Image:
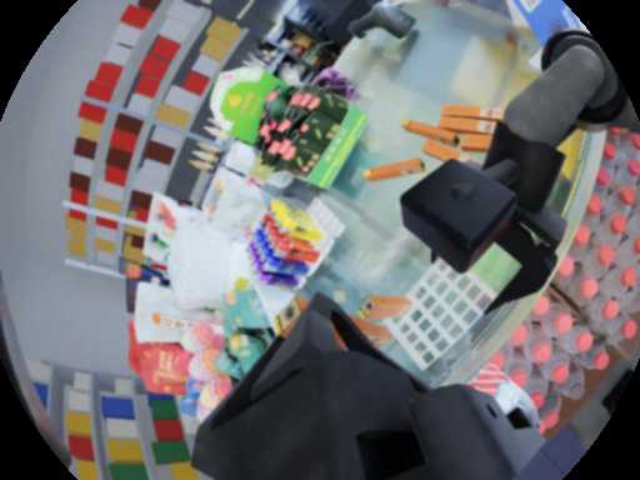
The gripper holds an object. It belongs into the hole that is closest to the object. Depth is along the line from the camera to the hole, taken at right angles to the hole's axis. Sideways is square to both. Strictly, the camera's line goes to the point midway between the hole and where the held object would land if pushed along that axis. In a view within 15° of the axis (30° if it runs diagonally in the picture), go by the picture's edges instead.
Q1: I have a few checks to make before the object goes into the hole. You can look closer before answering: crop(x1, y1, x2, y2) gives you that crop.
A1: crop(320, 270, 460, 410)
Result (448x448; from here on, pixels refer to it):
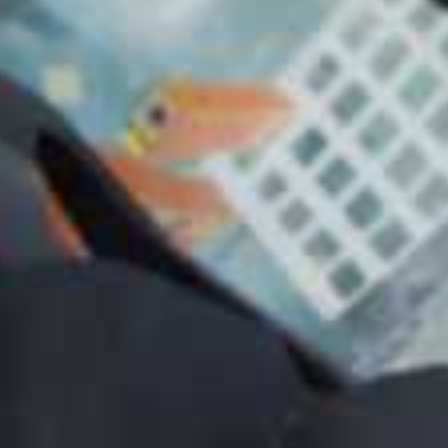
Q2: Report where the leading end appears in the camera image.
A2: (192, 224)
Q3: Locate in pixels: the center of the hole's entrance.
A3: (324, 180)
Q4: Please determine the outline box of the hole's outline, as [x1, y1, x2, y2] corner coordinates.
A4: [292, 144, 358, 215]
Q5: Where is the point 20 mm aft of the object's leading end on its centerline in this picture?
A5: (141, 213)
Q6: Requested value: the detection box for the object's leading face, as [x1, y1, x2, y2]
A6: [152, 179, 235, 267]
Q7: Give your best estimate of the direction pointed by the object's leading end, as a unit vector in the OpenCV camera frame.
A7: [0.69, 0.43, 0.58]
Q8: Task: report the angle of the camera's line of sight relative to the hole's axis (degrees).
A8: 22
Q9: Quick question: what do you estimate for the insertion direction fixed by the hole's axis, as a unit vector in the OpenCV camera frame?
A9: [0.72, 0.21, 0.66]
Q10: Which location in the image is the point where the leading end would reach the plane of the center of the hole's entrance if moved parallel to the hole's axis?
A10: (330, 187)
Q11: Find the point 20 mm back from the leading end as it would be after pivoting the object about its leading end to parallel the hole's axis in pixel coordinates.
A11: (139, 235)
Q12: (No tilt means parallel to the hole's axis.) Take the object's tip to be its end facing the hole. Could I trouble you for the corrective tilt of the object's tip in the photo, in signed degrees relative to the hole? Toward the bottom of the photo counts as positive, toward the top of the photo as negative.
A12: -13°
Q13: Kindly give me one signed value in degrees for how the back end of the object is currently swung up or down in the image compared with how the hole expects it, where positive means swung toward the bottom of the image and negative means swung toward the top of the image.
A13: -13°
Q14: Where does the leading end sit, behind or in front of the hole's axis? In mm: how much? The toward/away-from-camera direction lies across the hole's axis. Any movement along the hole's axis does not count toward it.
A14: 1 mm in front
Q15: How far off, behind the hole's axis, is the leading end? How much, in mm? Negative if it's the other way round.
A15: -1
